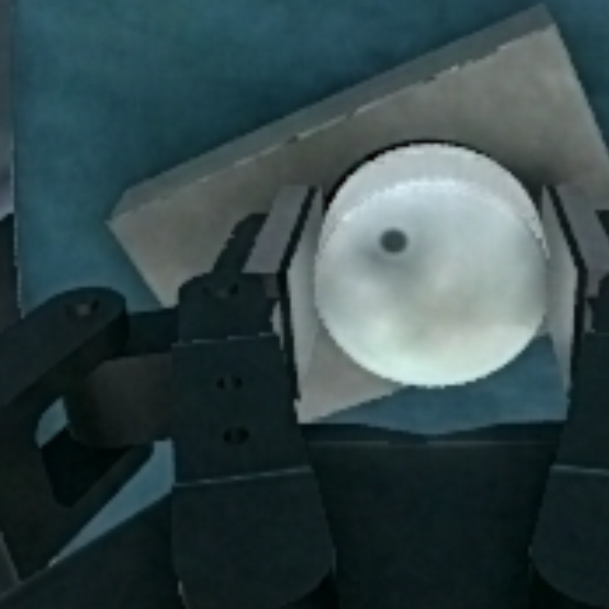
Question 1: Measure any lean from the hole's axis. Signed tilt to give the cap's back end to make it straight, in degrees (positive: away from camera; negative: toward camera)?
+5°
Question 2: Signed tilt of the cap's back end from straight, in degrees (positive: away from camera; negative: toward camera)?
-5°
